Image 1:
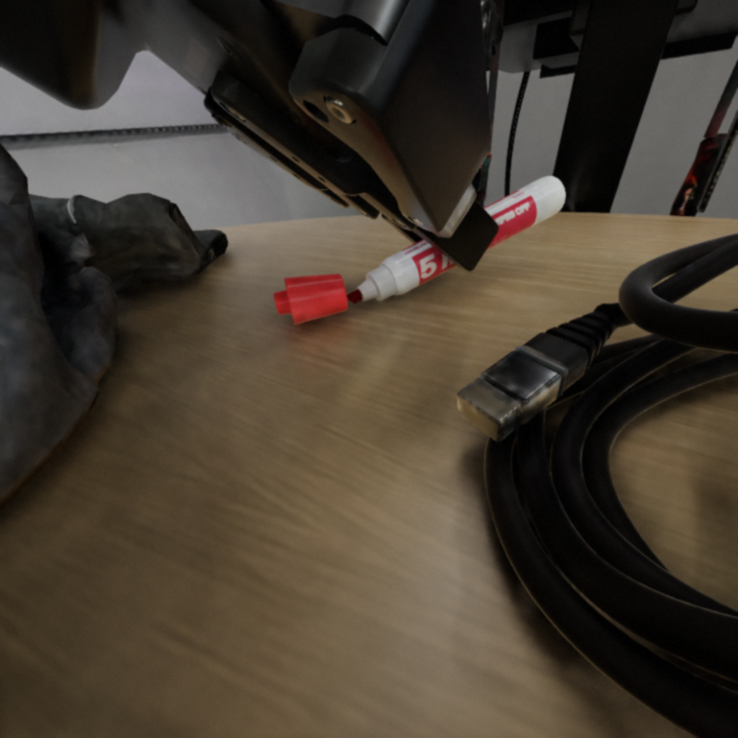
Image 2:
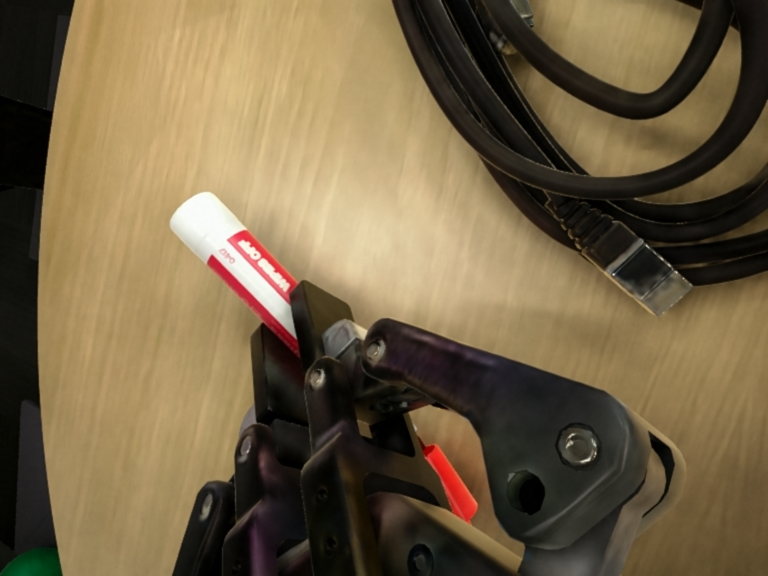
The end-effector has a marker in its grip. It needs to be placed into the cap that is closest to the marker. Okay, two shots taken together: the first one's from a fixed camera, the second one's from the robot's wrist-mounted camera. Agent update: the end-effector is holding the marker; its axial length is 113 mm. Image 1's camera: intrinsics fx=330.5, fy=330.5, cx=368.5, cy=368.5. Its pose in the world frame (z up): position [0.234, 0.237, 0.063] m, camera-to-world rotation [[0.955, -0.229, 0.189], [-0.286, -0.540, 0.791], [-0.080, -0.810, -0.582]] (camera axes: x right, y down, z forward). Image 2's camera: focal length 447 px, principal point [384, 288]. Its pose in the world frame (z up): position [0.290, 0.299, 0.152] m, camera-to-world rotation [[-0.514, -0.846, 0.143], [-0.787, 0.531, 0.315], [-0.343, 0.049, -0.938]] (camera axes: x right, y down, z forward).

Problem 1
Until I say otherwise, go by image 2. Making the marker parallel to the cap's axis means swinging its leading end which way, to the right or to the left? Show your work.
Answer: Leading end at [423, 449]
50 mm back along its center line: [321, 344]
If it were straight, that would be at [349, 323]
The difference has a component of 34.7 px to the left
At about 2.9 px/mm, that's 34.7 / 2.9 = 12.0 mm
Its back end leans asin(12.0 / 50) = 14° that way, so its leading end points to the right
Answer: Left
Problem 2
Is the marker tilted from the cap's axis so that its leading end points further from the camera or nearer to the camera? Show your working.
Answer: If it were straight, the marker would be seen about 79° from end-on
It's seen about 71° from end-on
Its back end leans 79 - 71 = 8° nearer to the camera, so its leading end points further from the camera
Answer: Further
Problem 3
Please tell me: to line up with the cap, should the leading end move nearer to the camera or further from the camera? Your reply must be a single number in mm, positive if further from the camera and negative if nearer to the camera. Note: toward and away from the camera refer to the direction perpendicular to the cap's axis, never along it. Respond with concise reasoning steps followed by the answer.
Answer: Image 2: leading end at [423, 449], cap at [417, 456]
Image 1: leading end at [346, 299], cap at [343, 292]
Let g be the gap along the axis, d the offset away from image 2's camera, and s the offset to the right in image 2
s ≈ 2.9 mm
In image 2 it looks 1.1 mm out along the axis: 0.98 g + 0.2 d = 1.1
In image 1 it looks 3.3 mm across the axis (down is positive): 0.67 d + 0.74 s = 3.3
Solving: g = 0.8 mm, d = 1.7 mm
Answer: -1.7
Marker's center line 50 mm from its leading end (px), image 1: [443, 249]
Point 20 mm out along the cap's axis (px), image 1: [388, 283]
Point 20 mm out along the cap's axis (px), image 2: [387, 404]
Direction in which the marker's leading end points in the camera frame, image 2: [0.70, 0.72, 0.03]
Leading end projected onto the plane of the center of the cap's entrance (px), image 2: [424, 451]
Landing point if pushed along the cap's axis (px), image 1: [345, 300]
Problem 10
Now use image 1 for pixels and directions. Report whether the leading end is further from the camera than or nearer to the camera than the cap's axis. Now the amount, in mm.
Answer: Nearer, 0.7 mm
